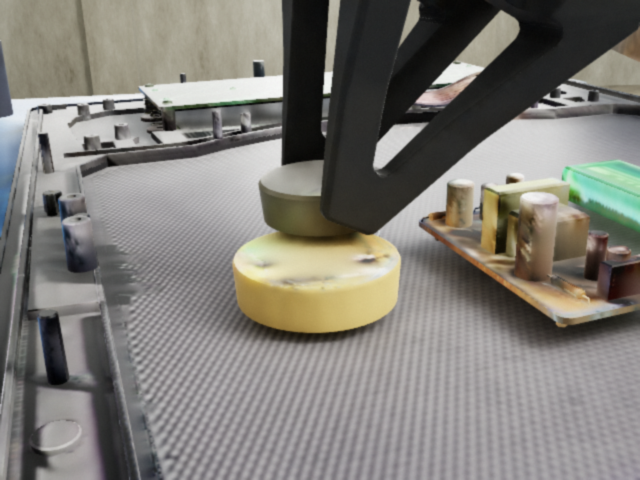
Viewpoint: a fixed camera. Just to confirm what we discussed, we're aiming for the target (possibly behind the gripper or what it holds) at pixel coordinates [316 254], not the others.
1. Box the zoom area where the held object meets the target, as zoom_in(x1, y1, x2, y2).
zoom_in(130, 100, 480, 450)
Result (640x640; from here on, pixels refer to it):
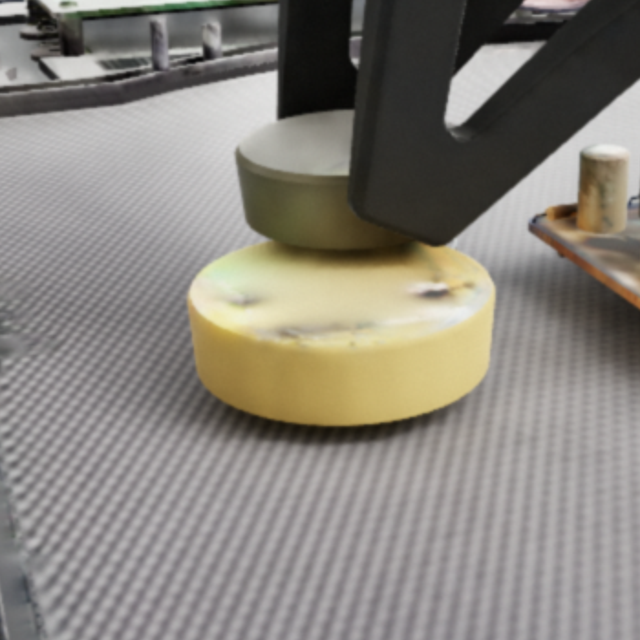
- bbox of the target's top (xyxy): [187, 229, 494, 347]
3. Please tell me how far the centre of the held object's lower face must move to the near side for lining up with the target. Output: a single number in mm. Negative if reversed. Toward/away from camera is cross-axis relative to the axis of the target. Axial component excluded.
20.7
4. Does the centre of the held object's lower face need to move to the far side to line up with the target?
no
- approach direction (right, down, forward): [0.02, 0.93, 0.36]
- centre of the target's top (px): (340, 282)
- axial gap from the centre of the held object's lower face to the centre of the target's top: 2.6 mm
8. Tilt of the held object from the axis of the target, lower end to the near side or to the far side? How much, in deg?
1° to the far side
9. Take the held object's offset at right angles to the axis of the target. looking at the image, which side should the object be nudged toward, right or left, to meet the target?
left
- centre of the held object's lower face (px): (354, 209)
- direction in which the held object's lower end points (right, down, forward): [0.04, 0.93, 0.37]
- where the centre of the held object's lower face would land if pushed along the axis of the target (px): (354, 226)
